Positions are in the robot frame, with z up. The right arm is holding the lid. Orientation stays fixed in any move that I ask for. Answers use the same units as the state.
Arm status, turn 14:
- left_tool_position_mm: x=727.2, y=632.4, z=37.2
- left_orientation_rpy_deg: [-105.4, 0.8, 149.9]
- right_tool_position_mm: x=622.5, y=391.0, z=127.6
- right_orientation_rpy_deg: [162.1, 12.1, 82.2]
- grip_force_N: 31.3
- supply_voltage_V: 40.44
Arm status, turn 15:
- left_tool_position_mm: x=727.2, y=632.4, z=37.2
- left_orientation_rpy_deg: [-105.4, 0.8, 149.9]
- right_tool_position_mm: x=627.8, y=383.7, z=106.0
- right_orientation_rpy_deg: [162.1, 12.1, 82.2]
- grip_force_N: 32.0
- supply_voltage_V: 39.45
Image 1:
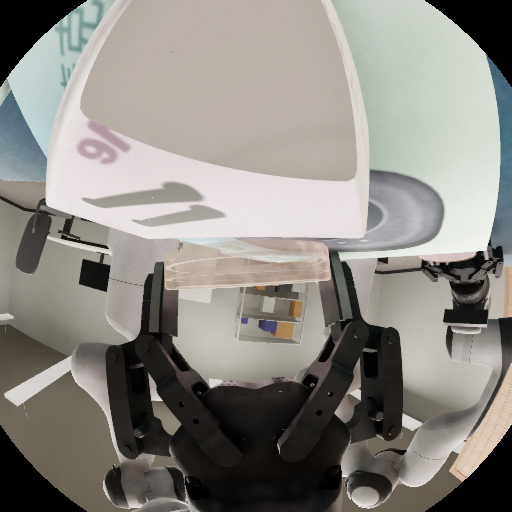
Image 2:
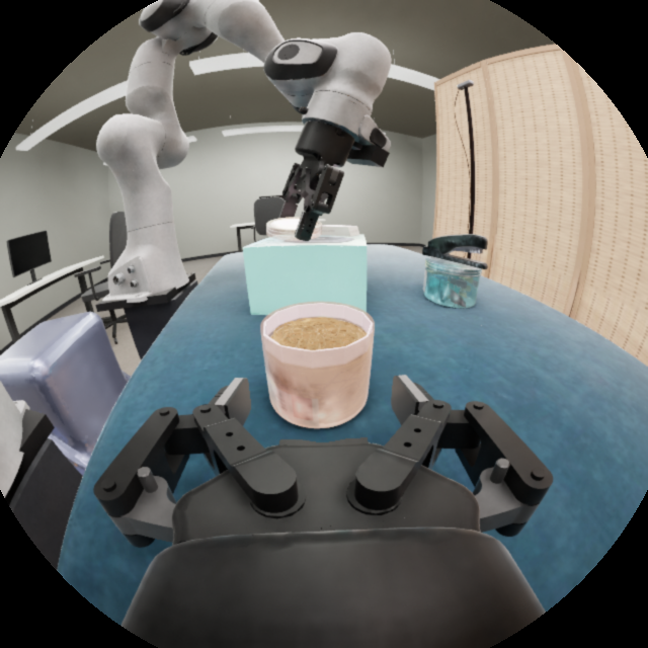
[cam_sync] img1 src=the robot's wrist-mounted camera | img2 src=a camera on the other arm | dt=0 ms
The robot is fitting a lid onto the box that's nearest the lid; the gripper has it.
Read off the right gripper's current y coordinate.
383.7
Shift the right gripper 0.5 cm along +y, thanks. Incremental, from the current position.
x=0.0, y=5.0, z=0.0
